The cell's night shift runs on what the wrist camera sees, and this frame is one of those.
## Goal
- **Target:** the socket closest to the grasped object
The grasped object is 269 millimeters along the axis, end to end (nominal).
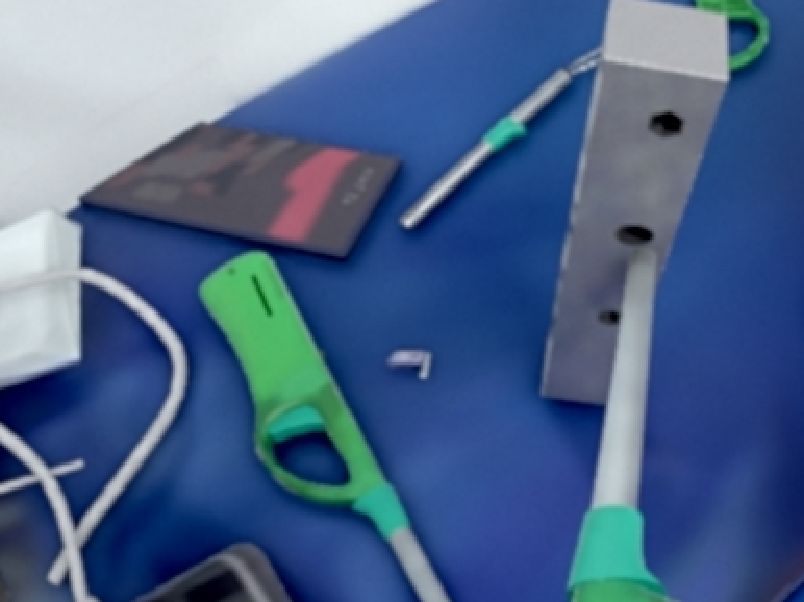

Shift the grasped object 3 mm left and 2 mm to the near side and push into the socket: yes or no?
No. Tilt the grasped object's back end 24 degrees to the far side, pivoting on its leading end. Then make that move, and slide it straight in.
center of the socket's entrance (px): (634, 235)
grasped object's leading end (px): (643, 255)
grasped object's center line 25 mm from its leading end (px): (641, 299)
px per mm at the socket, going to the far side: 2.0
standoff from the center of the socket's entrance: 6 mm
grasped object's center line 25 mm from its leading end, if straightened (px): (639, 325)
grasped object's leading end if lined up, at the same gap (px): (633, 251)
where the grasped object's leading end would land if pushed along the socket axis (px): (644, 239)
